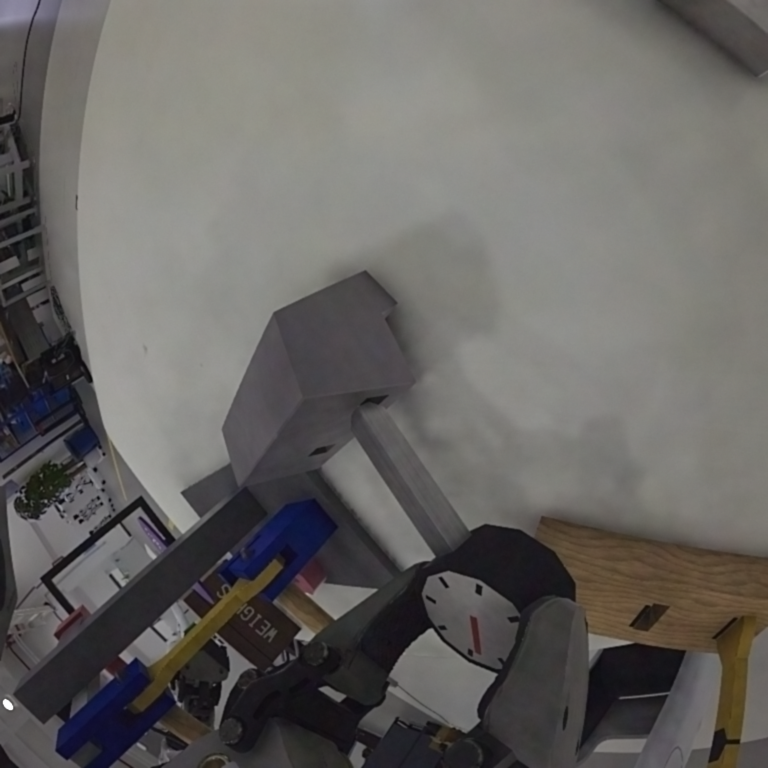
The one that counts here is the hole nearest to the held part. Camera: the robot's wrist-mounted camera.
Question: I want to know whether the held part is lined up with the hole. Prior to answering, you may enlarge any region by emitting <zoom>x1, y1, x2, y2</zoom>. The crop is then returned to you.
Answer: <zoom>280, 370, 420, 510</zoom>
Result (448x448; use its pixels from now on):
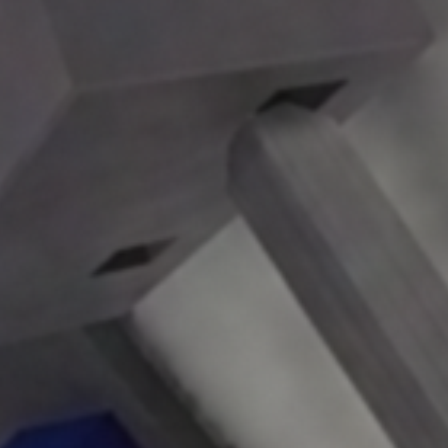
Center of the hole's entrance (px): [292, 106]
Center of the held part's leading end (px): [256, 121]
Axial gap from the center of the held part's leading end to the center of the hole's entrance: 2.9 mm
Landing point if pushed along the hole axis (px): [245, 94]
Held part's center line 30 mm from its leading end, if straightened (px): [385, 413]
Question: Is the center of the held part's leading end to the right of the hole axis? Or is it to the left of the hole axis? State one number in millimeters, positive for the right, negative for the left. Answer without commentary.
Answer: -3.8
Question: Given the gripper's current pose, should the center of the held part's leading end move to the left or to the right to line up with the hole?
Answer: Right
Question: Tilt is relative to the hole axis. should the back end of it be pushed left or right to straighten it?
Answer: left
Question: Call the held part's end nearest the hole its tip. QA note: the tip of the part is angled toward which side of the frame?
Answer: Left
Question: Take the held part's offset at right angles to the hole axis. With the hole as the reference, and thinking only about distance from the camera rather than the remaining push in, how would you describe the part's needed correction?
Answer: Further from the camera
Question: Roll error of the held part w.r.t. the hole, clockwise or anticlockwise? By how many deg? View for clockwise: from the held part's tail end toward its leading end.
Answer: Anticlockwise, 3.9 degrees
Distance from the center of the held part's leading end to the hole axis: 10.3 mm
